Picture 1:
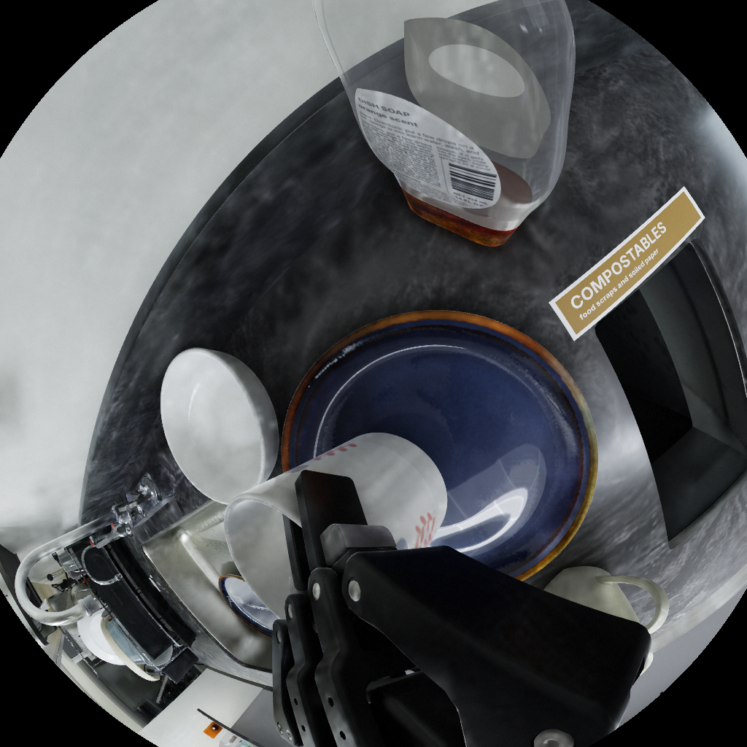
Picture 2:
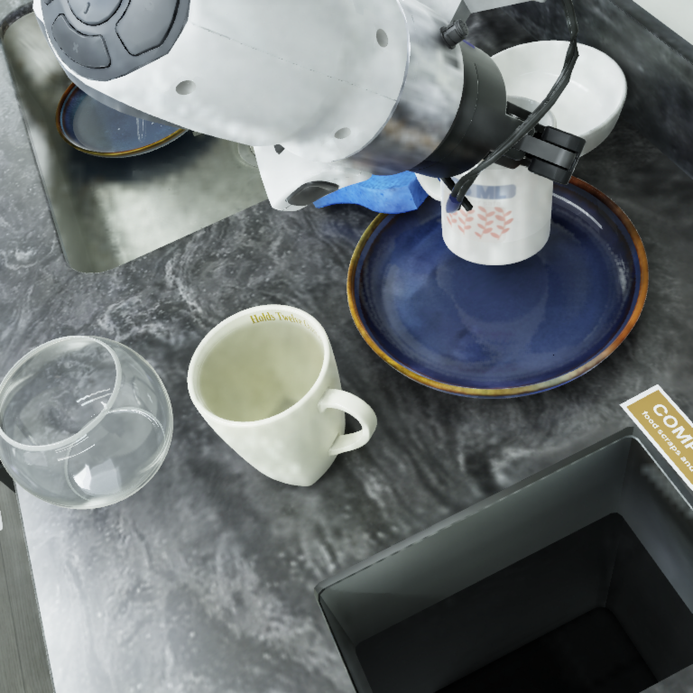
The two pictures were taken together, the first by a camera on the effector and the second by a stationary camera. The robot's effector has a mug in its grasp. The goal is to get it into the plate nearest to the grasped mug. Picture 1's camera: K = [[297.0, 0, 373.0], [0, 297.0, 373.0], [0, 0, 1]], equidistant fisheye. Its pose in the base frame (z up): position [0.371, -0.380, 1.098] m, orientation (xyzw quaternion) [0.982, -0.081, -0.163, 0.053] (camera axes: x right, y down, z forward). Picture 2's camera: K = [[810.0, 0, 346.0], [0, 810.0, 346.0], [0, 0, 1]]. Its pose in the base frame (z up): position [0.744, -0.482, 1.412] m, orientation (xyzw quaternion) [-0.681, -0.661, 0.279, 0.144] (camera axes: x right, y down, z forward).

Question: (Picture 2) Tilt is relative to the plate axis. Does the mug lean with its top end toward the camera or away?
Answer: away
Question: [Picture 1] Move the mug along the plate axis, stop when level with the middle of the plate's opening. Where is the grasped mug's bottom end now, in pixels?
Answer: [391, 483]
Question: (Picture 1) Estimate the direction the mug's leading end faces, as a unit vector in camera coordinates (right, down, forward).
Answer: [0.48, -0.09, 0.87]
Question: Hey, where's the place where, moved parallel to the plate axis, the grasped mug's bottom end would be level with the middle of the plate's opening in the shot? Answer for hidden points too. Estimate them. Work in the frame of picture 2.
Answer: [496, 243]
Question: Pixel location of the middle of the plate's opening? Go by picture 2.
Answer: [492, 269]
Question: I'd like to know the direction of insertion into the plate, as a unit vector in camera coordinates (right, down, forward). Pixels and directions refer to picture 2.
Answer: [0.19, 0.56, 0.80]
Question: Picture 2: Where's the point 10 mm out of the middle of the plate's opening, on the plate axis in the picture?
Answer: [491, 260]
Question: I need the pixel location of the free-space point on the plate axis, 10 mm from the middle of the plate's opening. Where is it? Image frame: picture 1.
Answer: [428, 494]
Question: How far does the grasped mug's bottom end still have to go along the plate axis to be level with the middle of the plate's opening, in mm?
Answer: 12 mm
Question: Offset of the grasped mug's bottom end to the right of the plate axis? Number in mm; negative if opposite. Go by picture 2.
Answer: 4
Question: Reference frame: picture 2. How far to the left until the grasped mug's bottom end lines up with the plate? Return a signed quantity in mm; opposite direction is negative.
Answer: 4
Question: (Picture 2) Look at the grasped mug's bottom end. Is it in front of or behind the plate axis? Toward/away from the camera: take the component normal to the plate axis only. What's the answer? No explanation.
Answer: Behind
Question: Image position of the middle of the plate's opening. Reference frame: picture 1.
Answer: [430, 487]
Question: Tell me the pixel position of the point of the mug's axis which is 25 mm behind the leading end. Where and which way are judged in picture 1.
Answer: [367, 509]
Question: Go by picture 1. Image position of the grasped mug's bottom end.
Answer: [386, 491]
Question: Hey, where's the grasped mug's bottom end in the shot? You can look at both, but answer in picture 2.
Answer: [495, 232]
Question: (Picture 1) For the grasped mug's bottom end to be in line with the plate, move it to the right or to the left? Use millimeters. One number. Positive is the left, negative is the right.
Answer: -25
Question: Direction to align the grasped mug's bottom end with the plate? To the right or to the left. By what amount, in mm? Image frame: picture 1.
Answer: Right, 25 mm
